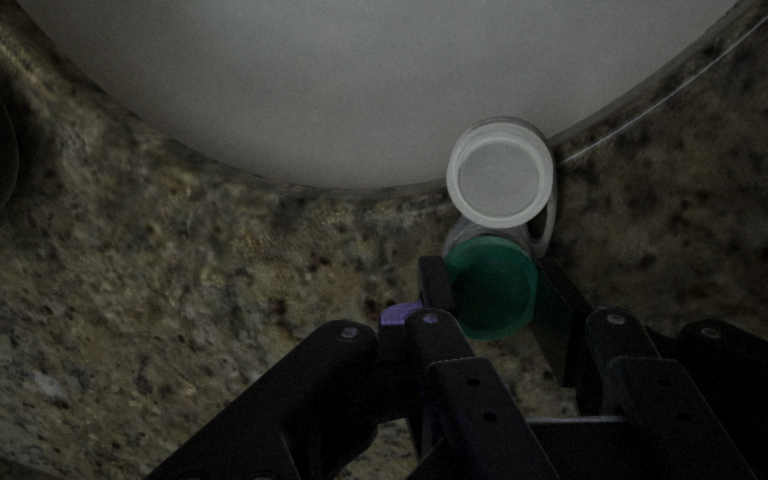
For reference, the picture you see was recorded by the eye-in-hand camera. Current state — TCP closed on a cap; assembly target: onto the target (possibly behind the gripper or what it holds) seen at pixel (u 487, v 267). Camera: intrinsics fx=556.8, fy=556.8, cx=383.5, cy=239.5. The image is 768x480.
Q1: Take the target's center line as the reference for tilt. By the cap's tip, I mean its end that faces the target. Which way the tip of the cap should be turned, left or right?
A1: It should be turned to the right.
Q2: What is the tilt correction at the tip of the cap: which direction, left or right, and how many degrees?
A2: Right, 15.5°
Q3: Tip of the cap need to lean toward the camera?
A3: Yes
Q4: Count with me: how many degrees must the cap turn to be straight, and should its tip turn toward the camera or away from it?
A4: 10.8 degrees, toward the camera.
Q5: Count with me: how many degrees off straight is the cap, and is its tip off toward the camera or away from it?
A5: 10.8 degrees, away from the camera.
